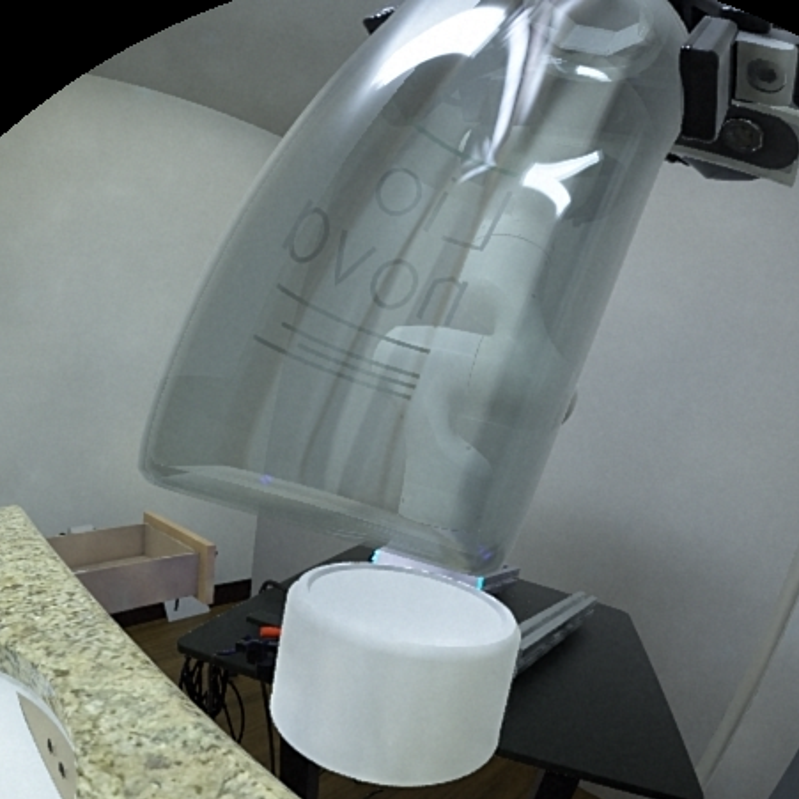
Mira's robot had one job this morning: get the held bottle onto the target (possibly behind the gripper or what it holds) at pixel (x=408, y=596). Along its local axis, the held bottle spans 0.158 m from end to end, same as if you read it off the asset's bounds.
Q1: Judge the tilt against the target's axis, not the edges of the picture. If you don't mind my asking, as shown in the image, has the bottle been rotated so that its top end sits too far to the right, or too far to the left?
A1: Its top end sits 8° too far to the right.
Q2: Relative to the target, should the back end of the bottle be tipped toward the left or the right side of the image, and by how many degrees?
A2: Toward the left side, 8 degrees
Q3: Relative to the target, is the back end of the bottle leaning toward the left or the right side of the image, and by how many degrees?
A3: Toward the right side, 8 degrees
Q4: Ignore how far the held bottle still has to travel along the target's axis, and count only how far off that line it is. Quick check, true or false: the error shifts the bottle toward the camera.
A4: False
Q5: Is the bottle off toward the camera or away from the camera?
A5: away from the camera
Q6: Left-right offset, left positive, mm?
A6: 15 mm
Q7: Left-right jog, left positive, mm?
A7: -15 mm
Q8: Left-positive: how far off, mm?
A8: 15 mm
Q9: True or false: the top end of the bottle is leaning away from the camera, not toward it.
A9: True
